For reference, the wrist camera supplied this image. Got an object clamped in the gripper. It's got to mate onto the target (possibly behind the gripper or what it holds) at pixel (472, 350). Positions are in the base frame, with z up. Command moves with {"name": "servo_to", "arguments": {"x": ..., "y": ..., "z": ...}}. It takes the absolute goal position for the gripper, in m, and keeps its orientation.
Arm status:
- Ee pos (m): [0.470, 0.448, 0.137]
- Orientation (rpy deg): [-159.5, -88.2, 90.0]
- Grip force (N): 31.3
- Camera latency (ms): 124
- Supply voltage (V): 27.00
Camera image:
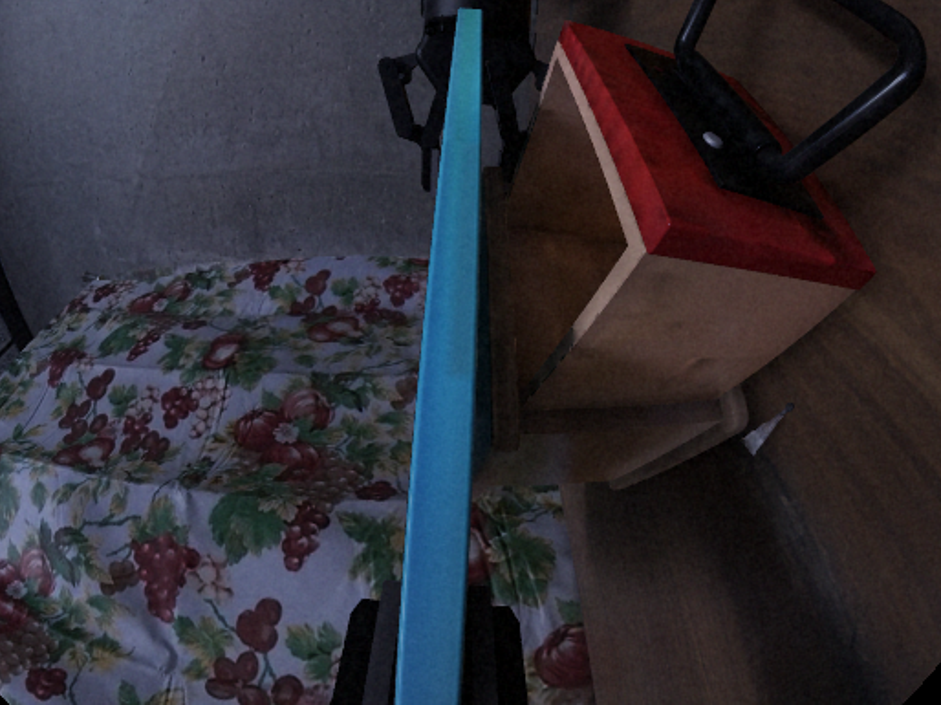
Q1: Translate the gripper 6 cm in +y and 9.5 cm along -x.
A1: {"name": "servo_to", "arguments": {"x": 0.375, "y": 0.508, "z": 0.137}}
